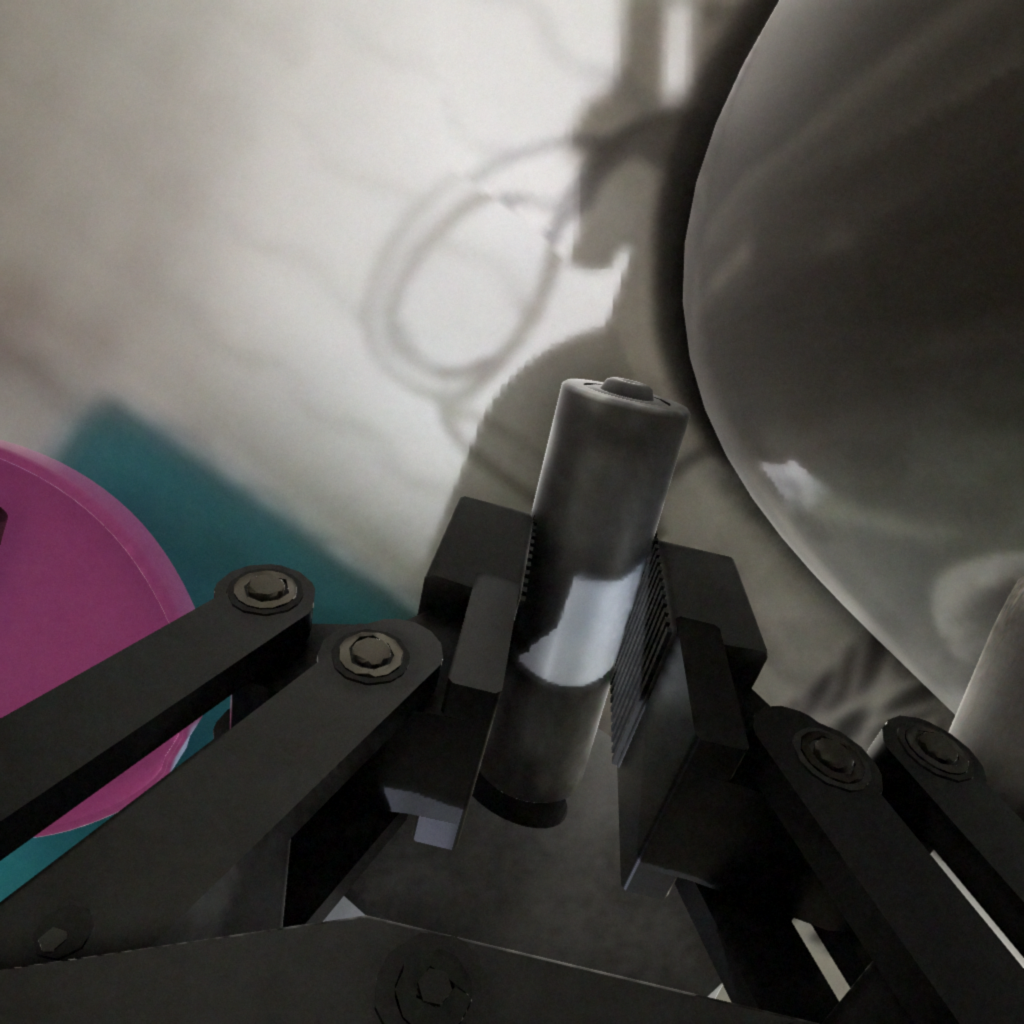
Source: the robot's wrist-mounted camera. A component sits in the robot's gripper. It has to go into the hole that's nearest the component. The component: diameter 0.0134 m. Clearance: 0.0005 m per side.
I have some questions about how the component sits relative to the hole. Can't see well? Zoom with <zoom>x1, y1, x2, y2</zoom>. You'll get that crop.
<zoom>310, 390, 850, 930</zoom>
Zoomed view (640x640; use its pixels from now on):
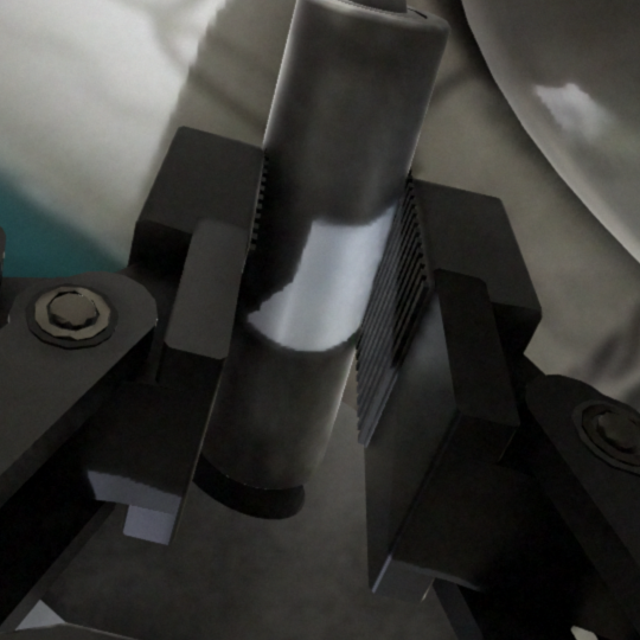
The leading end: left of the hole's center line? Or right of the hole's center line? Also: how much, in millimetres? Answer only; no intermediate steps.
right, 0.6 mm
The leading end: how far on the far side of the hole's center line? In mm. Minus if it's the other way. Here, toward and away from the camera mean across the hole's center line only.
0.2
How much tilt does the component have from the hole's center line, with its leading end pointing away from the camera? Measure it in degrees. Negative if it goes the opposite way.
9
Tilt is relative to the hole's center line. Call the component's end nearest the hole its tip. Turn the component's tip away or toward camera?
toward
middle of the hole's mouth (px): [241, 469]
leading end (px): [258, 446]
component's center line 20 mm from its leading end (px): [303, 276]
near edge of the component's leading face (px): [241, 487]
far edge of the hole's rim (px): [255, 439]
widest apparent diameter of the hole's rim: 141 px
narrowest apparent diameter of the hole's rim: 73 px
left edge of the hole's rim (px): [179, 437]
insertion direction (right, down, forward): [-0.38, 0.91, 0.17]
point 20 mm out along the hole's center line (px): [317, 301]
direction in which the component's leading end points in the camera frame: [-0.21, 0.93, 0.30]
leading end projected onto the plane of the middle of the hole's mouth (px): [246, 471]
